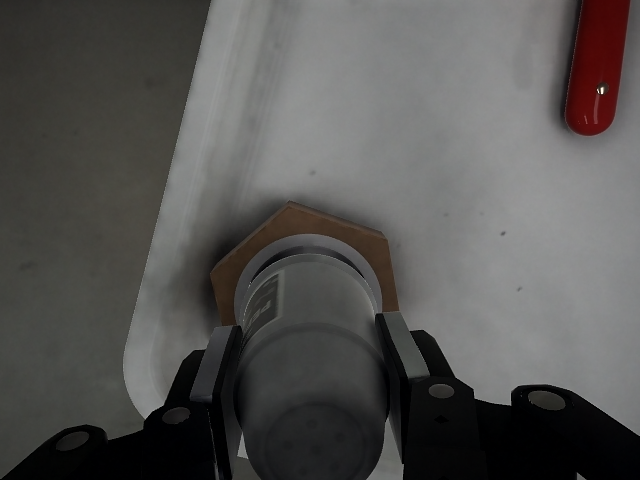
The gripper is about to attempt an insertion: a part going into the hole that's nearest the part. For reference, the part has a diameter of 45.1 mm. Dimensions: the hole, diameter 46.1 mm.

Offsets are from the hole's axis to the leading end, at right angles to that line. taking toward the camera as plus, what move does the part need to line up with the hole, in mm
-3 mm
